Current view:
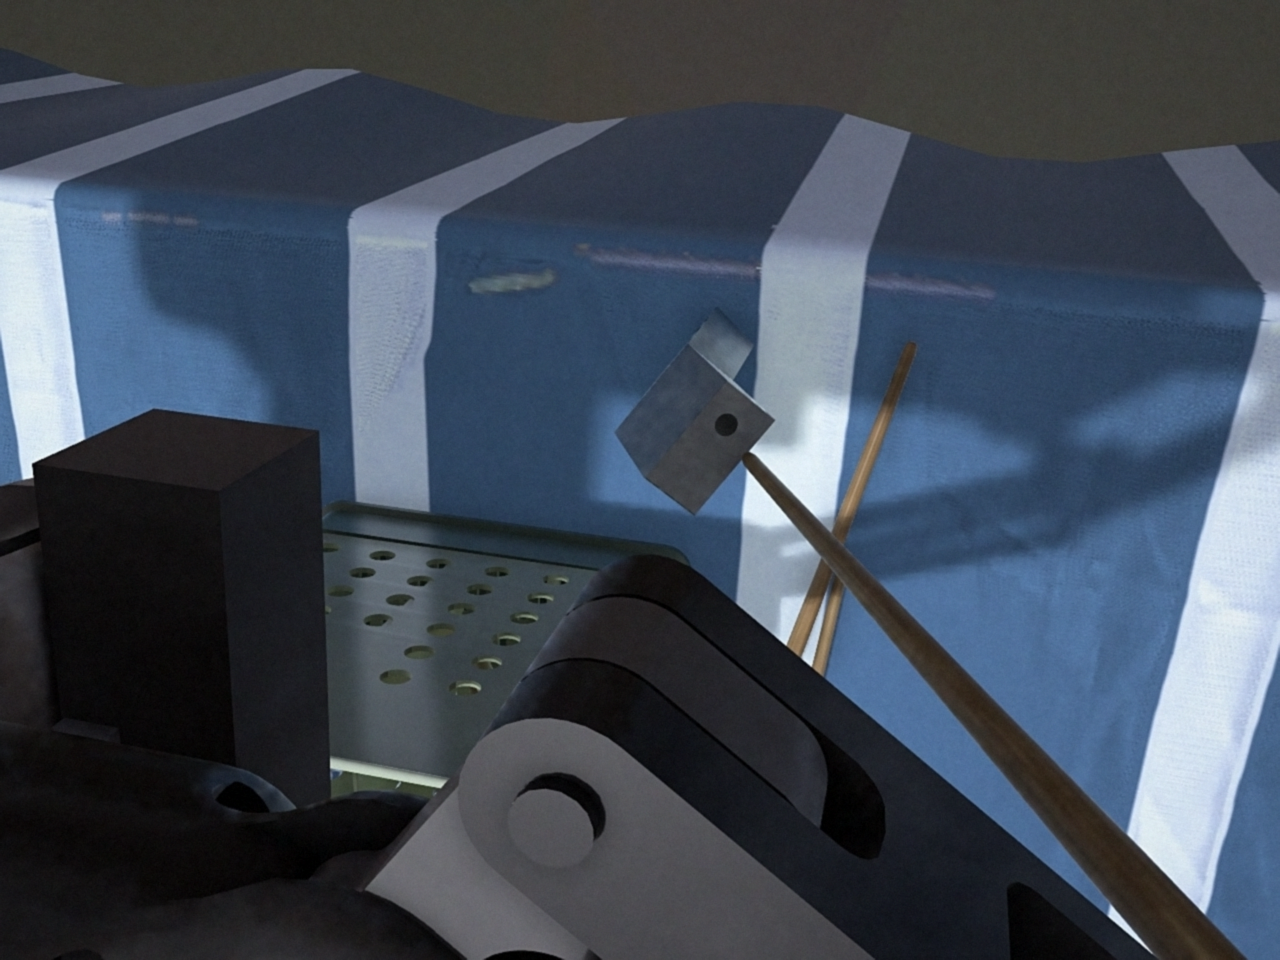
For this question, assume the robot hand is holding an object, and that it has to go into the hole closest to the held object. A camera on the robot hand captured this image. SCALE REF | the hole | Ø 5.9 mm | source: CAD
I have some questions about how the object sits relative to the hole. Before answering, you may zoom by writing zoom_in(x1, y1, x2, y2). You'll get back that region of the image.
zoom_in(680, 380, 820, 520)
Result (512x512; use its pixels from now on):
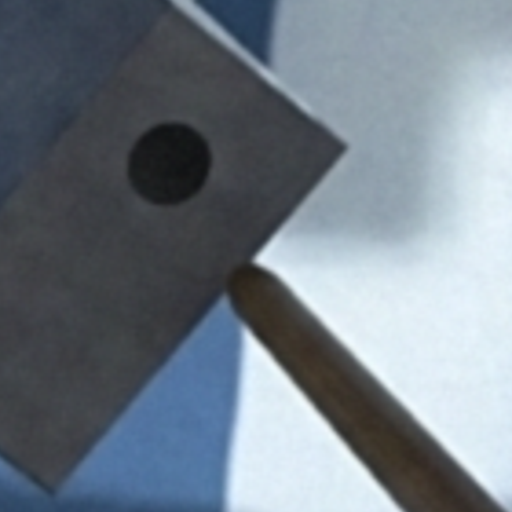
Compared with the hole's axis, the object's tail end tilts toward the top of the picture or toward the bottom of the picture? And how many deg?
0°
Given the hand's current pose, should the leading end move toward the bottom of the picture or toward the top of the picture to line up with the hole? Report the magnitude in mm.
up, 8 mm
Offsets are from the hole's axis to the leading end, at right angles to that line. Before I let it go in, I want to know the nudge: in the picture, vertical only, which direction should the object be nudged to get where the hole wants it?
Up
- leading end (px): [243, 280]
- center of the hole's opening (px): [169, 164]
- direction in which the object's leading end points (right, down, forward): [-0.22, -0.34, 0.91]
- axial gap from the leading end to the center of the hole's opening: 1 mm
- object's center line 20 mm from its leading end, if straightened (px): [337, 381]
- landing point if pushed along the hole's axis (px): [237, 273]
